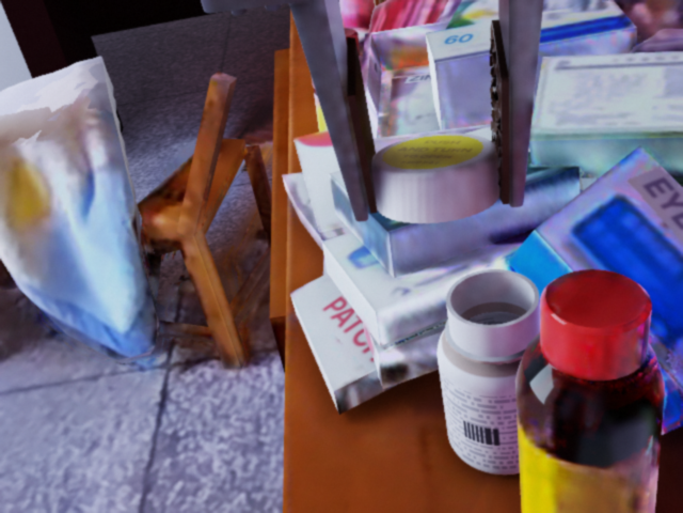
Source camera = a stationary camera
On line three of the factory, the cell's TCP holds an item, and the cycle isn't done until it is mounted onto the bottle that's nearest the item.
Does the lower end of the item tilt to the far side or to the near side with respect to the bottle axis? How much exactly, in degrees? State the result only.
near side, 10.8°

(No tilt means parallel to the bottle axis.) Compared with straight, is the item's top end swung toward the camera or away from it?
The top end is swung away from the camera.

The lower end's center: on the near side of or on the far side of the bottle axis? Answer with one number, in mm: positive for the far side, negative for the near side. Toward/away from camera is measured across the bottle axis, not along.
-5.7

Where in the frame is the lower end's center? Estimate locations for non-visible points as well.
[437, 198]

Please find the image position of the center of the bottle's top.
[492, 297]

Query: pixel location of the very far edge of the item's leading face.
[436, 177]

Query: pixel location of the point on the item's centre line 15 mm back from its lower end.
[432, 151]

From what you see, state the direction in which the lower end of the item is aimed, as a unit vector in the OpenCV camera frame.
[0.14, 0.90, 0.42]

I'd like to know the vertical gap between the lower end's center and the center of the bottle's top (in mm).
45.0 mm

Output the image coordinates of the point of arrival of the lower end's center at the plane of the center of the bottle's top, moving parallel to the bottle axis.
[450, 311]
